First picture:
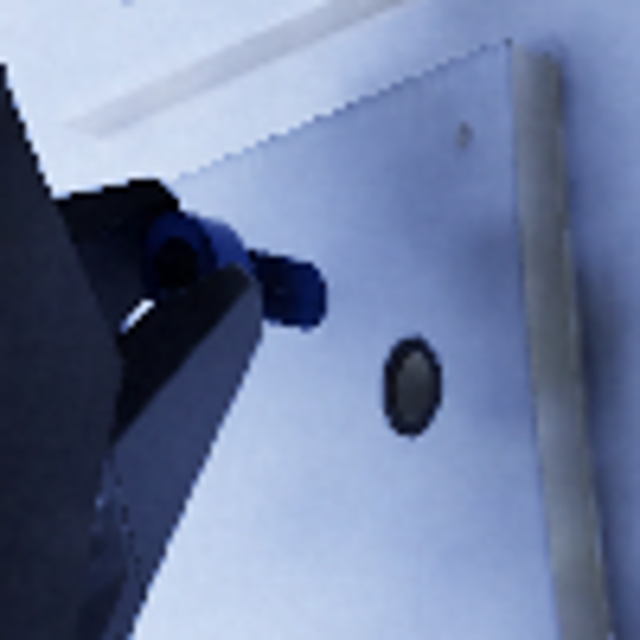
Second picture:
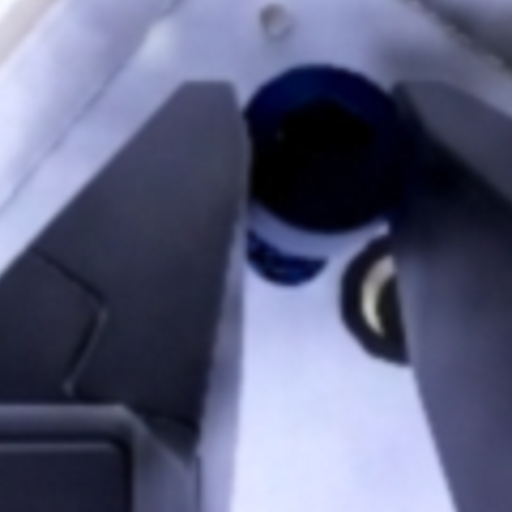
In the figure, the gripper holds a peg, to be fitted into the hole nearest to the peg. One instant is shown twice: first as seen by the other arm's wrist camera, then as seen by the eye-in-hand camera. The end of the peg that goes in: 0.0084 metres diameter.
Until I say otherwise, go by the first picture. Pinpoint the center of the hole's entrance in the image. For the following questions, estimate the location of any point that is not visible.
(411, 387)

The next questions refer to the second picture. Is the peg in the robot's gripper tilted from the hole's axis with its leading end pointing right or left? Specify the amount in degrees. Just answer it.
17° left

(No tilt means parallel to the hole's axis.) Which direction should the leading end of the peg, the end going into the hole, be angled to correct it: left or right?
right

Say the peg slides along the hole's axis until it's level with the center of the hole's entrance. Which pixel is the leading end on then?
(317, 266)

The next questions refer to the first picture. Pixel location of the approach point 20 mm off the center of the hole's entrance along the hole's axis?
(296, 350)

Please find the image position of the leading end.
(304, 295)

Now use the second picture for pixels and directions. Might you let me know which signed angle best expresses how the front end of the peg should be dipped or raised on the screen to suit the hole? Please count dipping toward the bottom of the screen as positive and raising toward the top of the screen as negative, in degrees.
-3°

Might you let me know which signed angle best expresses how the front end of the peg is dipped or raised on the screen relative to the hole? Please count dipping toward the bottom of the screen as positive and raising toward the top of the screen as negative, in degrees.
+3°

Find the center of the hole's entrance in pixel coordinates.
(405, 296)

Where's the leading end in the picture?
(285, 241)

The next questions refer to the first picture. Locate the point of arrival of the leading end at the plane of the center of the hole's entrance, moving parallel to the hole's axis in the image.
(391, 324)

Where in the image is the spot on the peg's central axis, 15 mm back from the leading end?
(238, 282)

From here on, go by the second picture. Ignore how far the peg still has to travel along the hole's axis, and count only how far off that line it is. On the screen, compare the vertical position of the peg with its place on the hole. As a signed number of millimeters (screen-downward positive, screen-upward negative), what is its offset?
-3.3 mm

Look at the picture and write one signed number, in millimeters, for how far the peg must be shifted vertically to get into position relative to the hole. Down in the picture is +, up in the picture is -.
+3.3 mm

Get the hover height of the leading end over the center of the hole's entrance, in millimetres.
15.3

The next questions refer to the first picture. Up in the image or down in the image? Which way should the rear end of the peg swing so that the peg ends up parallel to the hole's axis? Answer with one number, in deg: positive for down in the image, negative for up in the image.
-4

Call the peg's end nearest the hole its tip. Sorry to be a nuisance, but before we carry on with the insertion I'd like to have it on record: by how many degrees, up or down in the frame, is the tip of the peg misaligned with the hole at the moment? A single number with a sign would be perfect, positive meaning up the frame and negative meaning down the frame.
+4°

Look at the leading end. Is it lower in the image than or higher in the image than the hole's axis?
Higher

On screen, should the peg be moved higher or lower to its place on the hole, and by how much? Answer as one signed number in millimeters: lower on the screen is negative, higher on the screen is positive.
-6.7 mm

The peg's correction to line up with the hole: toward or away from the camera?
Toward

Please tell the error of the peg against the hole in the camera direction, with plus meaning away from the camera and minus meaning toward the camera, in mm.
+6.3 mm

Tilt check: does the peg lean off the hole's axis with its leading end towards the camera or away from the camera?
Away

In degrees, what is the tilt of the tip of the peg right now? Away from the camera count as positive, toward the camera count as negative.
+17°
